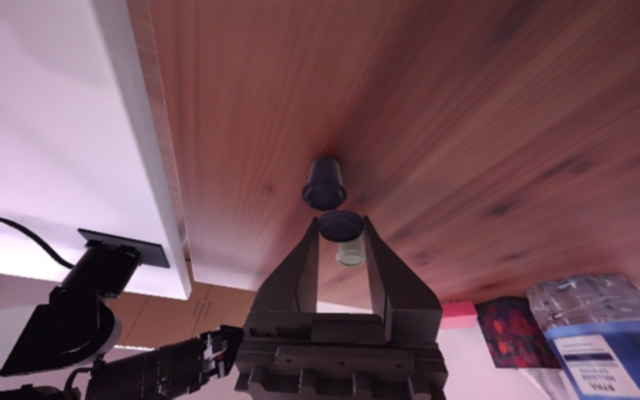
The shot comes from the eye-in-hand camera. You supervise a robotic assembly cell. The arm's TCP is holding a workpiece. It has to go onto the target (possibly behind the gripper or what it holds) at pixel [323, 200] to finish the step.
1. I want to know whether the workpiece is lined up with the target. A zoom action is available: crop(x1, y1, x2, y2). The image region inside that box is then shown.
crop(300, 150, 420, 270)
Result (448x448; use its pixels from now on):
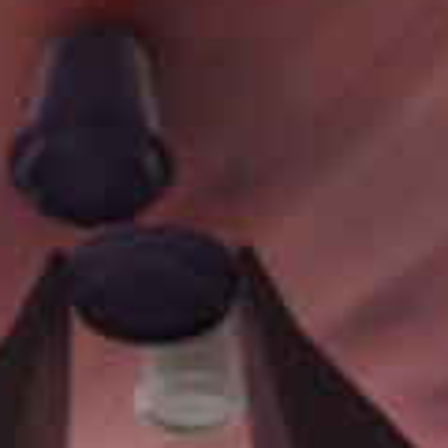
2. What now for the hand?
Shift the workpiece 13.3 mm left and 9.9 mm towards the camera. Then slide it straight on.
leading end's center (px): [151, 278]
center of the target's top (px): [88, 186]
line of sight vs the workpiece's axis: 56.0°
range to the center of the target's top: 16.2 cm
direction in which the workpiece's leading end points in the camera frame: [0.05, -0.76, 0.65]
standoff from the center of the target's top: 15.8 mm
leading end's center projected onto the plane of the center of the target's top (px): [150, 217]
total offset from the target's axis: 16.5 mm
